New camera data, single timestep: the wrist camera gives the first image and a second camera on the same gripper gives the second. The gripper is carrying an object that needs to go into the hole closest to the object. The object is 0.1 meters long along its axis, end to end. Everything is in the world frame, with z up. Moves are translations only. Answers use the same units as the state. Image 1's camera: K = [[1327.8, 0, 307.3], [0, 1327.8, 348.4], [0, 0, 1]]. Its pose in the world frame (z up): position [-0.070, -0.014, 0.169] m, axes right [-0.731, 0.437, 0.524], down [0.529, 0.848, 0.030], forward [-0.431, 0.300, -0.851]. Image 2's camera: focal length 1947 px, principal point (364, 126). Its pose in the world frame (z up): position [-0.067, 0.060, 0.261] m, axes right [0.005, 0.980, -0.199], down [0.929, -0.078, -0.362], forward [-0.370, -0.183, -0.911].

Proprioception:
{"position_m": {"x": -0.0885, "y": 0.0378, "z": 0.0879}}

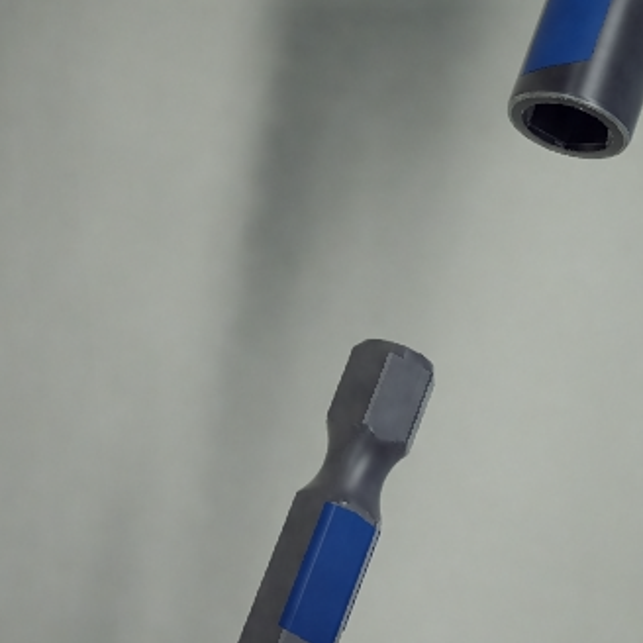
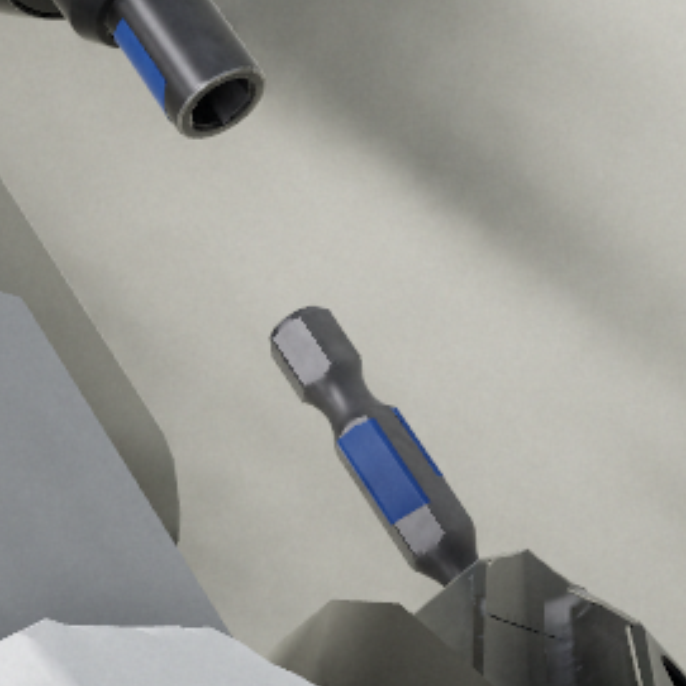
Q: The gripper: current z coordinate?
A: 0.0879
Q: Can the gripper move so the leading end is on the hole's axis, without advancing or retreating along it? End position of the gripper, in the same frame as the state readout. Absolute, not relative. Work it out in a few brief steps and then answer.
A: Now at {"x": -0.0885, "y": 0.0378, "z": 0.0879}
Move by {"x": -0.0035, "y": 0.0052, "z": 0.0020}
x: -0.0885 - 0.0035 = -0.0920
y: 0.0378 + 0.0052 = 0.0430
z: 0.0879 + 0.0020 = 0.0899
So: {"x": -0.0920, "y": 0.0430, "z": 0.0899}
